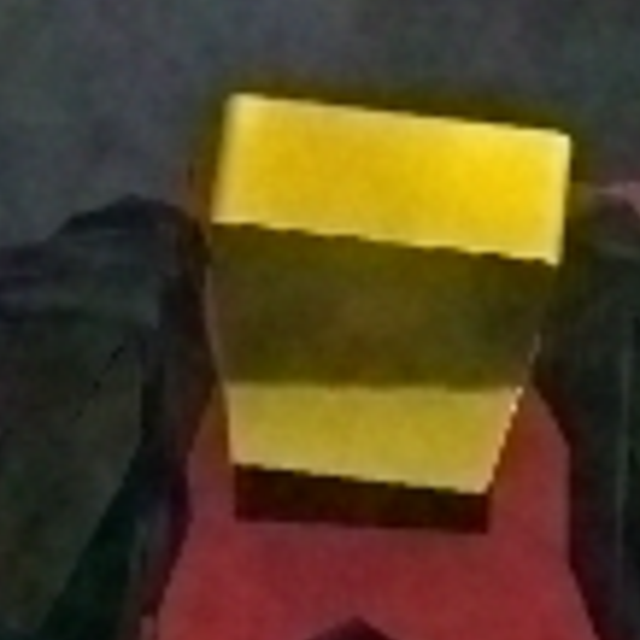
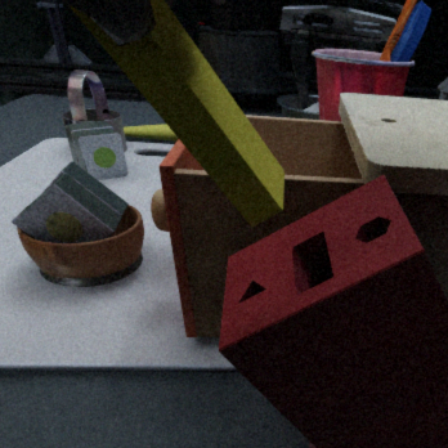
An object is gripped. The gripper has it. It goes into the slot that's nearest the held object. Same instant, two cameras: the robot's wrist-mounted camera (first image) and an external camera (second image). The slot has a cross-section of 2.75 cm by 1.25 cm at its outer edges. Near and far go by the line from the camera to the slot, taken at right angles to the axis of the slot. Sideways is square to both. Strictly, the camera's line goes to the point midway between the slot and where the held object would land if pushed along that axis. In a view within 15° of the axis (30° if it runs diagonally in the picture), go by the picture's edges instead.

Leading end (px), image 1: [363, 431]
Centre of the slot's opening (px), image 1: [363, 468]
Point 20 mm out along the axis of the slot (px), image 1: [365, 436]
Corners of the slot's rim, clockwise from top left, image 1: [239, 403], [493, 417], [489, 534], [231, 519]
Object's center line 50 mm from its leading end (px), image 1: [378, 280]
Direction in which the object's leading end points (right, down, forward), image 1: [-0.01, 0.34, 0.94]
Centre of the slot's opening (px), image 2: [311, 261]
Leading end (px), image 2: [270, 199]
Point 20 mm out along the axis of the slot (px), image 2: [277, 211]
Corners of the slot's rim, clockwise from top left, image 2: [291, 247], [323, 230], [333, 276], [296, 295]
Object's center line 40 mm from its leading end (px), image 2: [168, 64]
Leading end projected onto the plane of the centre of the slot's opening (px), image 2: [311, 261]
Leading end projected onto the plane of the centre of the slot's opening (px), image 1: [361, 470]
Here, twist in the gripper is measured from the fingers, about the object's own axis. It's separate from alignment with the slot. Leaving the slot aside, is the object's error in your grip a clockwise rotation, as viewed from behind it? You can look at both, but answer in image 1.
Yes
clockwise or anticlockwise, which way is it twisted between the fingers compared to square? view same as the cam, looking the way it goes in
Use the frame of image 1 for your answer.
clockwise
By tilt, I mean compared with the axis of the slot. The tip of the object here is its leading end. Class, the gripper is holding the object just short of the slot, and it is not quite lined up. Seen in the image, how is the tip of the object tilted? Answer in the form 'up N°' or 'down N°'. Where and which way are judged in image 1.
down 4°
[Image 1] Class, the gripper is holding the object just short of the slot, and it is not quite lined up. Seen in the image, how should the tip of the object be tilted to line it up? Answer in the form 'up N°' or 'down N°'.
up 4°
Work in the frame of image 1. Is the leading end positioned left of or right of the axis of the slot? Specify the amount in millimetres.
Left, 0.2 mm
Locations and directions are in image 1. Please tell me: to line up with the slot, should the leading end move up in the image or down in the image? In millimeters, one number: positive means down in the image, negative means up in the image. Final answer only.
-0.3
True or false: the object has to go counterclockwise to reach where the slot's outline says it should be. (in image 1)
True.
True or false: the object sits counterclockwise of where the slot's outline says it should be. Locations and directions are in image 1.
False.
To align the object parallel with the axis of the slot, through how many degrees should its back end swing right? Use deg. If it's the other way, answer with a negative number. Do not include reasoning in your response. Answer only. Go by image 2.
3
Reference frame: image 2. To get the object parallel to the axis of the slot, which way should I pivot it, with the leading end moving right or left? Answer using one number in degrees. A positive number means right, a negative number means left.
-3
